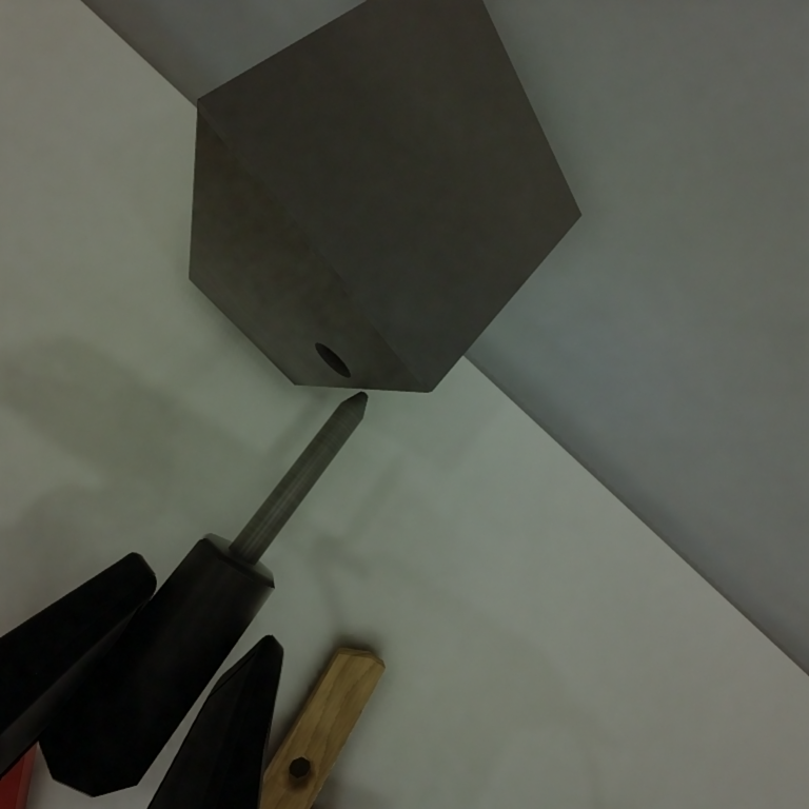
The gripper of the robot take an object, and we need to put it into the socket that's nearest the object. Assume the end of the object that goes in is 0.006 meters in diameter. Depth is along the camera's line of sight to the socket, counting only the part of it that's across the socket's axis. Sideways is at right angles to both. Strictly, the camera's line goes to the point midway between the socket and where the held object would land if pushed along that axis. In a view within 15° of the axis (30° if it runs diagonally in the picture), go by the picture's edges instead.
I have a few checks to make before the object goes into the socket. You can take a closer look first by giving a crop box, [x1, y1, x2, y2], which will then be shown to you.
[240, 270, 470, 500]
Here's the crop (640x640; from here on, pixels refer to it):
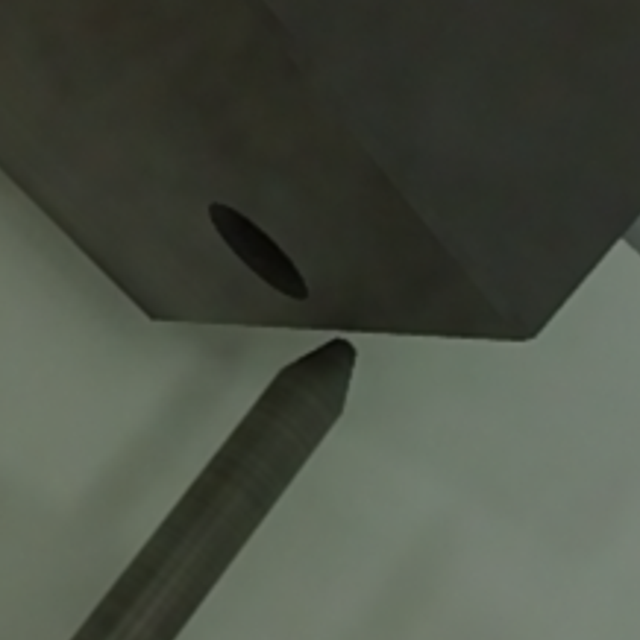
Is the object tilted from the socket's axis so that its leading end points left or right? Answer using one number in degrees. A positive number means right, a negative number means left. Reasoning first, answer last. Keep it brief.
Leading end at (348, 343)
20 mm back along its center line: (192, 548)
If it were straight, that would be at (171, 533)
The difference has a component of 24.6 px right
At about 13.52 px/mm, that's 24.6 / 13.52 = 1.8 mm
Its rear end leans asin(1.8 / 20) = 5° that way, so its leading end points left
So: -5
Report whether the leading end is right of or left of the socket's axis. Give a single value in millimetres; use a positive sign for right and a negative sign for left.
10.1
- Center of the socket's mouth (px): (258, 252)
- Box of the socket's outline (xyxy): [208, 202, 307, 299]
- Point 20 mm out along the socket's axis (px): (71, 437)
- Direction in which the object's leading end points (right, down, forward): [0.54, -0.77, 0.35]
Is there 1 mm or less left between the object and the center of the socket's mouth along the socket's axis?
Yes
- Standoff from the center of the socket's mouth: 0.4 mm
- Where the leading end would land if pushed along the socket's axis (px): (351, 339)
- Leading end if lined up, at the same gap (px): (254, 256)
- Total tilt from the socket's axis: 6 degrees
